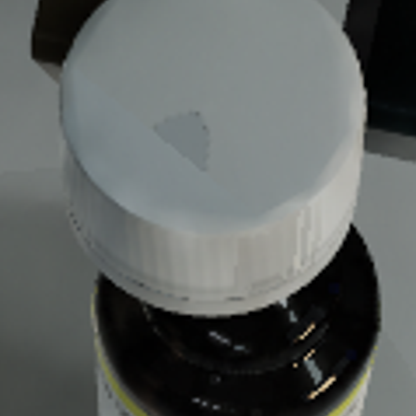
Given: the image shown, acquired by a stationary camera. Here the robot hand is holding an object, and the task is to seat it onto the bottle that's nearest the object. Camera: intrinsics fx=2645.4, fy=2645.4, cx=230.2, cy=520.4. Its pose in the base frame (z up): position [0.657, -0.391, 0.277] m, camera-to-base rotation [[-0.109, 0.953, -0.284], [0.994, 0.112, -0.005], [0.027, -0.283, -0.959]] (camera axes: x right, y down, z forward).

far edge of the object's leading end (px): (219, 49)
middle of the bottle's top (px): (241, 257)
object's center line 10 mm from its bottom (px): (211, 119)
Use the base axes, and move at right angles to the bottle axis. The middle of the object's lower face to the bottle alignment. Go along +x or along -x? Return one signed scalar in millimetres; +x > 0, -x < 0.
-0.3
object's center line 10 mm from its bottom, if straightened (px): (213, 122)
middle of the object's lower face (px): (210, 181)
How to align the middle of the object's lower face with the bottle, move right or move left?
right
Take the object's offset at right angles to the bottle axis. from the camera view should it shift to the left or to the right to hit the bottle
to the right
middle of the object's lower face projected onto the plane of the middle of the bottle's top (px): (206, 256)
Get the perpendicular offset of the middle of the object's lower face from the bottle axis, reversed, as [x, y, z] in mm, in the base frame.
[-0.3, 2.7, 0.0]
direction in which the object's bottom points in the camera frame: [-0.02, 0.31, 0.95]
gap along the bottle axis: 14.6 mm
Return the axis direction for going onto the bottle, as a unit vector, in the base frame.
[0.00, 0.00, -1.00]
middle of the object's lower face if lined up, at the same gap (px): (247, 182)
